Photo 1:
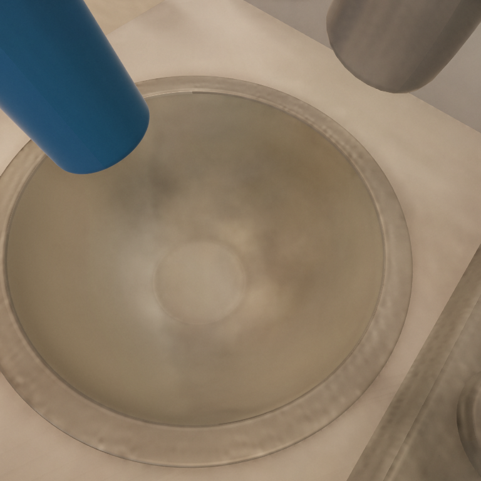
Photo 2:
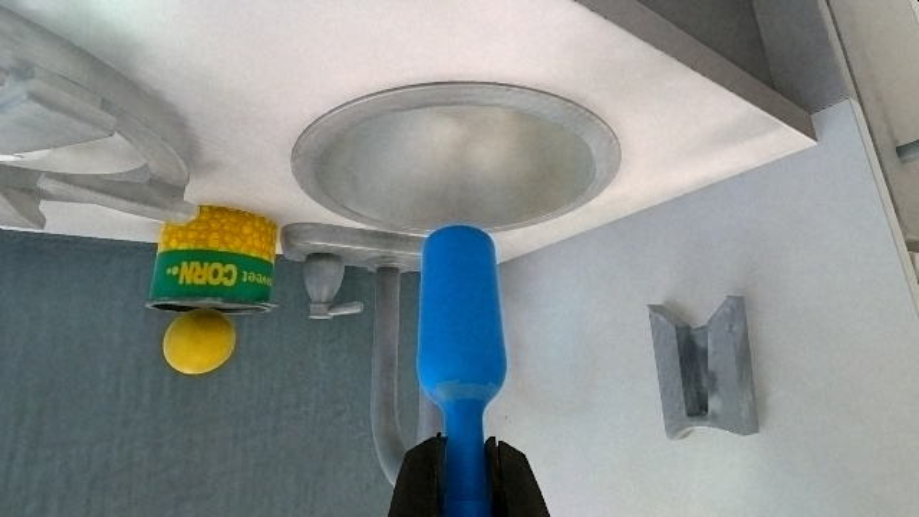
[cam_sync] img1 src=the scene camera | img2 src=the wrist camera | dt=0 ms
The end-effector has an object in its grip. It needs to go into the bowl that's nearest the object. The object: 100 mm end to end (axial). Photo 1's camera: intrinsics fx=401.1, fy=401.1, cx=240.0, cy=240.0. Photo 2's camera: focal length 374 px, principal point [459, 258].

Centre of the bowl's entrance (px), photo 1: [202, 222]
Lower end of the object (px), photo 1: [105, 136]
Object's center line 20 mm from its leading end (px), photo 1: [61, 81]
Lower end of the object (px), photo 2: [458, 245]
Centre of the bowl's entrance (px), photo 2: [457, 190]
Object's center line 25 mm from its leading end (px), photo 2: [460, 295]
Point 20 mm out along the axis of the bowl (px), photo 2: [457, 225]
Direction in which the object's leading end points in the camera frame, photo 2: [-0.03, -0.81, 0.58]
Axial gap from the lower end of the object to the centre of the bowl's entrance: 39.3 mm
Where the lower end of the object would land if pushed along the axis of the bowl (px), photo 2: [456, 164]
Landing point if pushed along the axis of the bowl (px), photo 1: [127, 207]
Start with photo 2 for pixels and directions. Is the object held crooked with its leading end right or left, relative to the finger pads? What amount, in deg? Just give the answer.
0°
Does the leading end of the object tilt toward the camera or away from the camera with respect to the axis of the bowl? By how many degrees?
Away, 22°
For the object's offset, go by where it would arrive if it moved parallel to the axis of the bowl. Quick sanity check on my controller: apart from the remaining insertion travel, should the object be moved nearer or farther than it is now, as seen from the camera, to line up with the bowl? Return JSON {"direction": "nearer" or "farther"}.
{"direction": "farther"}
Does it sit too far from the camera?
No.
